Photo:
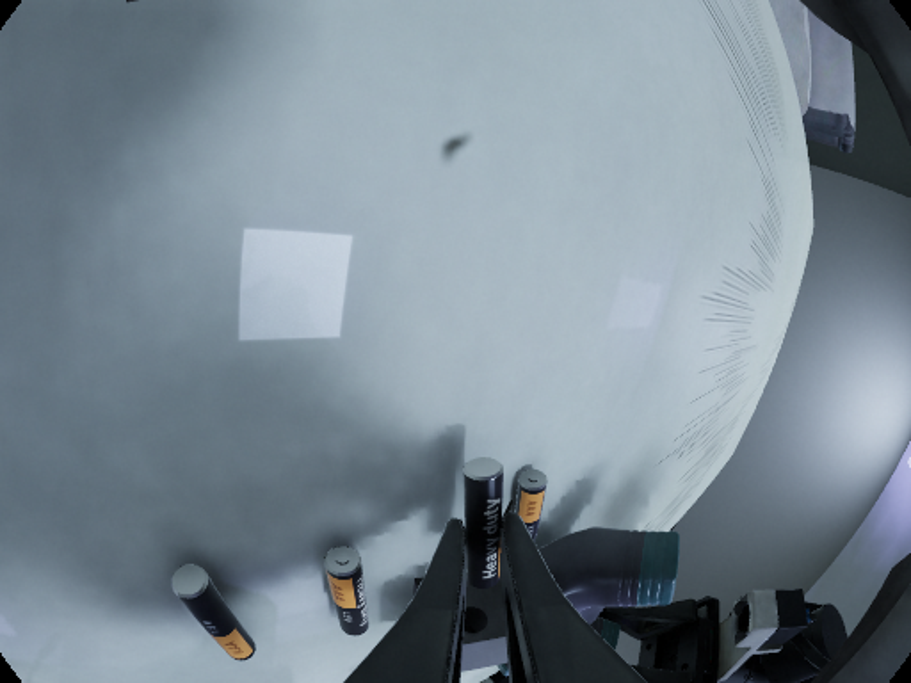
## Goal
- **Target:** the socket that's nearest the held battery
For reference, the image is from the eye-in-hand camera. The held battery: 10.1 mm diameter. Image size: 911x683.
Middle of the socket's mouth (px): (472, 619)
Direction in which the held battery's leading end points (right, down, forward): [0.04, 0.97, 0.26]
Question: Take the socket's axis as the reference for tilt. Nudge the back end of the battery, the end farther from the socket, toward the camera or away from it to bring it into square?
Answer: Toward the camera
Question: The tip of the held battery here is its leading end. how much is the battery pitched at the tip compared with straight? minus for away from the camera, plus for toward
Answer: +4°
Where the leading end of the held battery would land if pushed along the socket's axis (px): (473, 607)
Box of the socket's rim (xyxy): [456, 606, 487, 632]
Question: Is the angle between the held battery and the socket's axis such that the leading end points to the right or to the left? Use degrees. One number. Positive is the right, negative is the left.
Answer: 11
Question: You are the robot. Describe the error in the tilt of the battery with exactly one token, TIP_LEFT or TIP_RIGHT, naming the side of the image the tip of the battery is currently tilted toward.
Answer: TIP_RIGHT
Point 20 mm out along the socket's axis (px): (482, 592)
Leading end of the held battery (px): (483, 579)
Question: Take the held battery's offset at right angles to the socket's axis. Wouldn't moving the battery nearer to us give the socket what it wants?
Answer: Yes
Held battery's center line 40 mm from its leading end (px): (483, 480)
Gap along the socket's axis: 19 mm
